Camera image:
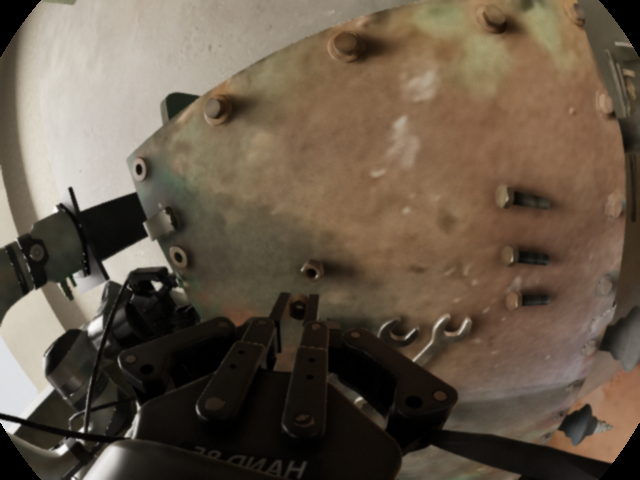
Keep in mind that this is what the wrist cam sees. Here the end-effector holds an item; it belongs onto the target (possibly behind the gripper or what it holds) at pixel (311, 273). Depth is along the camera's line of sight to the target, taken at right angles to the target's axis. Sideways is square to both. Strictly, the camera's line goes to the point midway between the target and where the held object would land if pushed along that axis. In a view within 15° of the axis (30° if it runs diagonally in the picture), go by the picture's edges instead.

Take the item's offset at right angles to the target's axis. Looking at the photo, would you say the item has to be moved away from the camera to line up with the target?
No
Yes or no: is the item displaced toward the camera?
No
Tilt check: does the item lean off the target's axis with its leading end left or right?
Left
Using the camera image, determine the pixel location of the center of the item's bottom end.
(300, 303)
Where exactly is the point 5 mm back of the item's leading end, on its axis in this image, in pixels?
(299, 307)
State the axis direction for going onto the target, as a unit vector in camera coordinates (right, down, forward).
[0.20, -0.36, 0.91]
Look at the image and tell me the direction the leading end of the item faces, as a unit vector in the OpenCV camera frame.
[0.06, -0.35, 0.93]
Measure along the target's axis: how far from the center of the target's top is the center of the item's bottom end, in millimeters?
26 mm
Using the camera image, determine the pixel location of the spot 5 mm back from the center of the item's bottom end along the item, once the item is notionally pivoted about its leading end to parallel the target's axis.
(298, 307)
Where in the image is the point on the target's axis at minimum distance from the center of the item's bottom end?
(302, 293)
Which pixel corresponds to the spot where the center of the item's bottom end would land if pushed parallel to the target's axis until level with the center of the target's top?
(309, 283)
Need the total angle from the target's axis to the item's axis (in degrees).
8.1°
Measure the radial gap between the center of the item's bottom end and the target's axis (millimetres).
8 mm
